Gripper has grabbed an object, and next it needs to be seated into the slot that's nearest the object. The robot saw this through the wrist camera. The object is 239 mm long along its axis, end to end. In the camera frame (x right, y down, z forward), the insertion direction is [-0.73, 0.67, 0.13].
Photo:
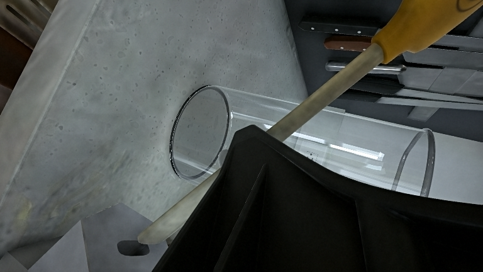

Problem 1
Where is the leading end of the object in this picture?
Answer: (148, 240)

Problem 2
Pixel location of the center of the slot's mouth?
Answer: (134, 248)

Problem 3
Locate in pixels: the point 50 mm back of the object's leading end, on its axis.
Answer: (213, 187)

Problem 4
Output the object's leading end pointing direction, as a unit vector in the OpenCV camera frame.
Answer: [-0.74, 0.63, 0.22]

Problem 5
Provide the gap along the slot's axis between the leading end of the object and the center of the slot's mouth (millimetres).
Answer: 7 mm

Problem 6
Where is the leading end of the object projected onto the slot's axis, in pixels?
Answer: (143, 239)

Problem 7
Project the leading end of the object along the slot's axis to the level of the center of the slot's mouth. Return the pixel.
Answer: (139, 248)

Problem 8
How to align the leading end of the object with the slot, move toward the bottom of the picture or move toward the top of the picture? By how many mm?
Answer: Up, 2 mm

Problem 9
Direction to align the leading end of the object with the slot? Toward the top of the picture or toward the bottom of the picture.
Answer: Up

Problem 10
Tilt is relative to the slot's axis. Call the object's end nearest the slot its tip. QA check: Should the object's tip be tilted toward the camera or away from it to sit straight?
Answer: The tip should be tilted 5° toward the camera.

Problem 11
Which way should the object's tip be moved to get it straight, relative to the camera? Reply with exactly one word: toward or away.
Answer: toward

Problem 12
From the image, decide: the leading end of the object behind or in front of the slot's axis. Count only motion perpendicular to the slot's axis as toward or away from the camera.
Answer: Behind

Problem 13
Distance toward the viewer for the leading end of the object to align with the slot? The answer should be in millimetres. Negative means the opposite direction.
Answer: 3

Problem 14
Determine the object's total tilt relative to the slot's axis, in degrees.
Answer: 5 degrees
